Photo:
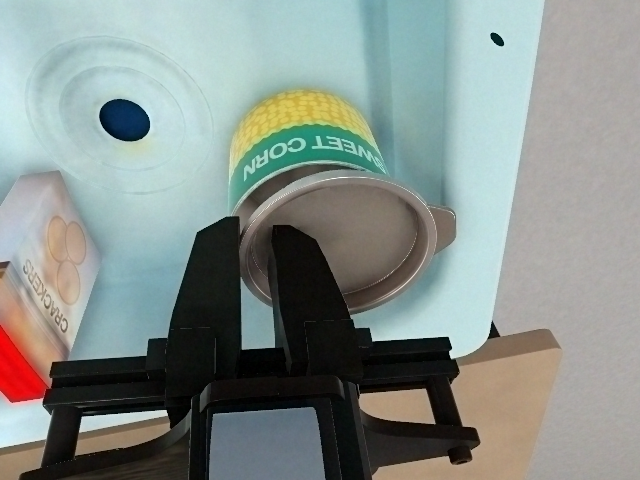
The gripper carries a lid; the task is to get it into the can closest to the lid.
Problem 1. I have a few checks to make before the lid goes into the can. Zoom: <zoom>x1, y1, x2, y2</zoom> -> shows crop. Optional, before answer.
<zoom>140, 40, 490, 390</zoom>
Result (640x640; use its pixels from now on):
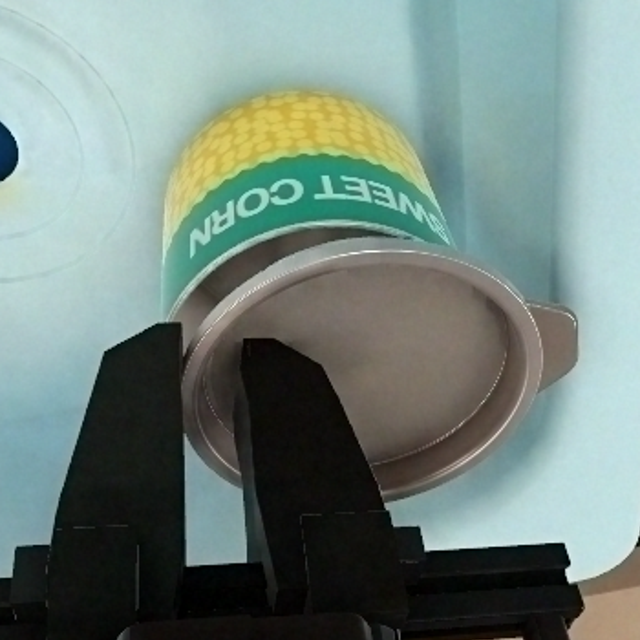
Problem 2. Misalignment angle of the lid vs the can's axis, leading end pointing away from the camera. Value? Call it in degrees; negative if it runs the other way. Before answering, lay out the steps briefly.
Leading end at (355,362)
10 mm back along its center line: (365,403)
If it were straight, that would be at (364,400)
The difference has a component of 3.0 px further from the camera
At about 4.33 px/mm, that's 3.0 / 4.33 = 0.7 mm
Its tail end leans asin(0.7 / 10) = 4° that way, so its leading end points nearer to the camera
Answer: -4
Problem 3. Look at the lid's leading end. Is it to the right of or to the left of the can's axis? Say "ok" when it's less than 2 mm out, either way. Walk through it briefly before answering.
Leading end at (355,362), can at (324,363)
Gap along the axis ≈ 5.0 mm
Pushed straight in, it lands at (352,344)
Its miss has a component of 30.4 px to the right
Scale that way ≈ 5.49 px/mm
Offset = 30.4 / 5.49 = 5.5 mm
Answer: right
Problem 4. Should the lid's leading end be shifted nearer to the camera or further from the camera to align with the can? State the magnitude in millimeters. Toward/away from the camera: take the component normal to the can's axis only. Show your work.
Leading end at (355,362), can at (324,363)
Gap along the axis ≈ 5.0 mm
Pushed straight in, it lands at (352,344)
Its miss has a component of 13.3 px nearer to the camera
Scale that way ≈ 4.21 px/mm
Offset = 13.3 / 4.21 = 3.2 mm
Answer: further, 3.2 mm
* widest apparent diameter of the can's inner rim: 316 px
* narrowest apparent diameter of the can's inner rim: 242 px
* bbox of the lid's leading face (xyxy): [199, 235, 507, 461]
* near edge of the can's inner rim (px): (295,231)
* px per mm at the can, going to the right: 5.5
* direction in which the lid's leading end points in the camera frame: [-0.13, -0.69, 0.71]
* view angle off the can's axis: 40 degrees
